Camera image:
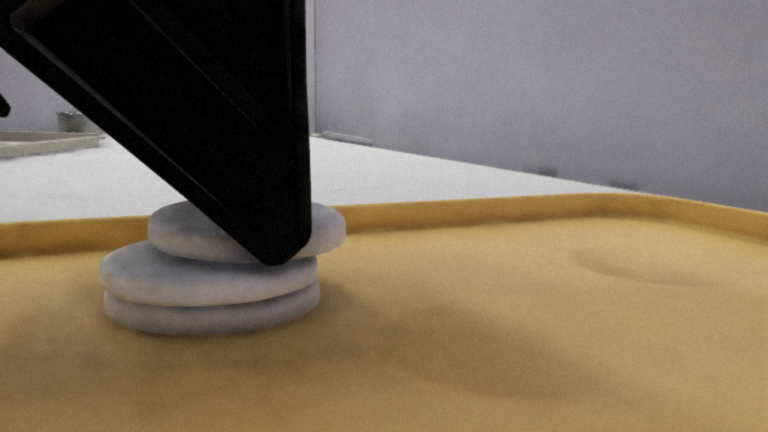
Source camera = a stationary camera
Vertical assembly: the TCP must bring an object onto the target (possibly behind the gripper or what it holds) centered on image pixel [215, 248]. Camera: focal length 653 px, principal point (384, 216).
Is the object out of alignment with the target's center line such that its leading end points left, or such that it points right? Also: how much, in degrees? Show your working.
Leading end at (249, 237)
10 mm back along its center line: (250, 203)
If it were straight, that would be at (249, 203)
The difference has a component of 1.0 px right
At about 3.62 px/mm, that's 1.0 / 3.62 = 0.3 mm
Its tail end leans asin(0.3 / 10) = 2° that way, so its leading end points left
=> 2 degrees left

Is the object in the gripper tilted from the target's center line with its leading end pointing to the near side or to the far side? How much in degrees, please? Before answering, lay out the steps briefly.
If it were straight, the object would be seen about 78° from end-on
It's seen about 77° from end-on
Its tail end leans 78 - 77 = 1° to the near side, so its leading end points to the far side
=> 1 degree to the far side

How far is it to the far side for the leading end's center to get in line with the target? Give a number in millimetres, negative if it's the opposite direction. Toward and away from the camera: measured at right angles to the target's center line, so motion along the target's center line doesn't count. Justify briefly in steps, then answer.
Leading end at (249, 237), target at (215, 248)
Gap along the axis ≈ 1.4 mm
Pushed straight on, it lands at (250, 242)
Its miss has a component of 4.9 px to the far side
Scale that way ≈ 0.79 px/mm
Offset = 4.9 / 0.79 = 6.2 mm
=> -6.2

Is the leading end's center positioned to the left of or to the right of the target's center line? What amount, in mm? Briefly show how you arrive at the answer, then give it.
Leading end at (249, 237), target at (215, 248)
Gap along the axis ≈ 1.4 mm
Pushed straight on, it lands at (250, 242)
Its miss has a component of 34.7 px right
Scale that way ≈ 3.68 px/mm
Offset = 34.7 / 3.68 = 9.4 mm
=> 9.4 mm right
